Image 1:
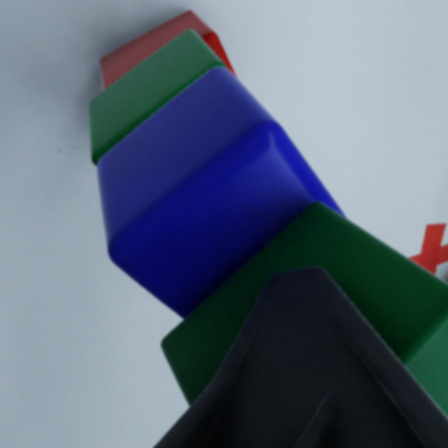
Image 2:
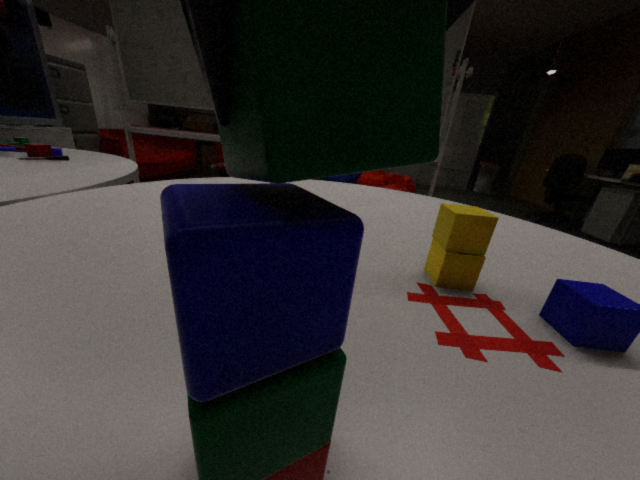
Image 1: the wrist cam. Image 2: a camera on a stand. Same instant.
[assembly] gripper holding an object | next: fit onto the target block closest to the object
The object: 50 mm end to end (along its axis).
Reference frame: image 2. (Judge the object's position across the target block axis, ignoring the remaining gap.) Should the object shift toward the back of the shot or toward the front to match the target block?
Toward the front
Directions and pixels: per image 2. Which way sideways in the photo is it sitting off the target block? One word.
right
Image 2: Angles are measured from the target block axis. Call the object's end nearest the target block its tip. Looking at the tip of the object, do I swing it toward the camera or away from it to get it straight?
Away
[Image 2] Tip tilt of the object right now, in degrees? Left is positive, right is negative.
-10°
